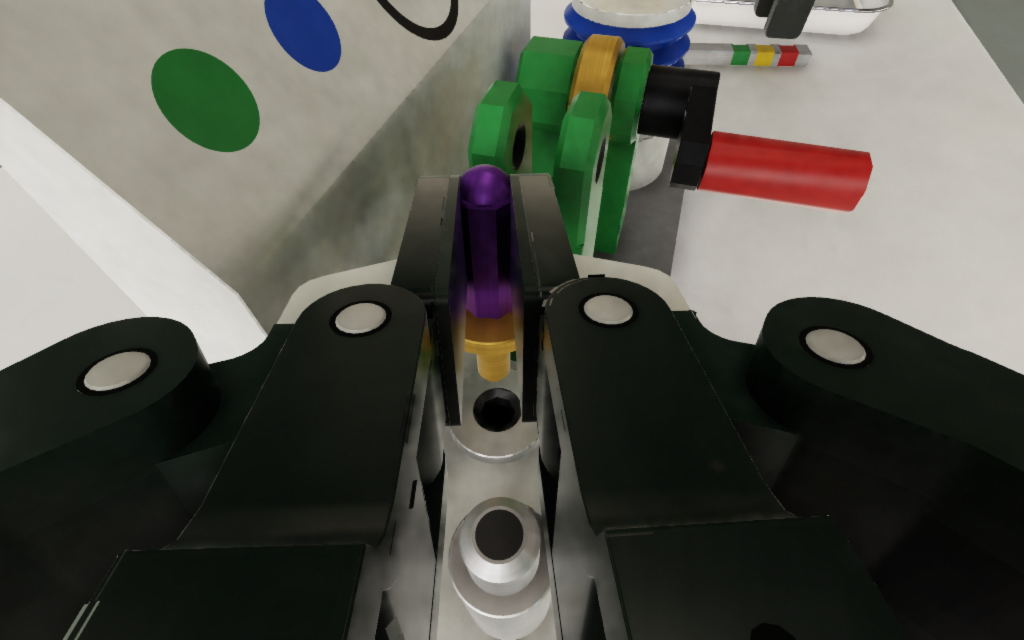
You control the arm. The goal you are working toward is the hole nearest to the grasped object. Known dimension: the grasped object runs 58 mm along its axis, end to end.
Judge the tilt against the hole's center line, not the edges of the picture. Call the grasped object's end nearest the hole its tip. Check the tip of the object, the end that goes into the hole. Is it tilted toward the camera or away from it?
Toward the camera
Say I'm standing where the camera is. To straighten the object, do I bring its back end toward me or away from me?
Toward
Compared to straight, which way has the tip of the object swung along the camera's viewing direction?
Toward the camera
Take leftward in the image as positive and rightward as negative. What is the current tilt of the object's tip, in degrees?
2°
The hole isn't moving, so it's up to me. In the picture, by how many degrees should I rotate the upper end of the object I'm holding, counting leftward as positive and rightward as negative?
2°
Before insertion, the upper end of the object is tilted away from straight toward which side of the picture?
Right
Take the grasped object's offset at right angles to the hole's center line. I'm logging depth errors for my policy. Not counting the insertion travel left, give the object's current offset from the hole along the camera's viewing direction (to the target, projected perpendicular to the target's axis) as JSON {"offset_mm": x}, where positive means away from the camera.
{"offset_mm": 5.4}
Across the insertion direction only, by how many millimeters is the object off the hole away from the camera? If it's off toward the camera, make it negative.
+5.4 mm
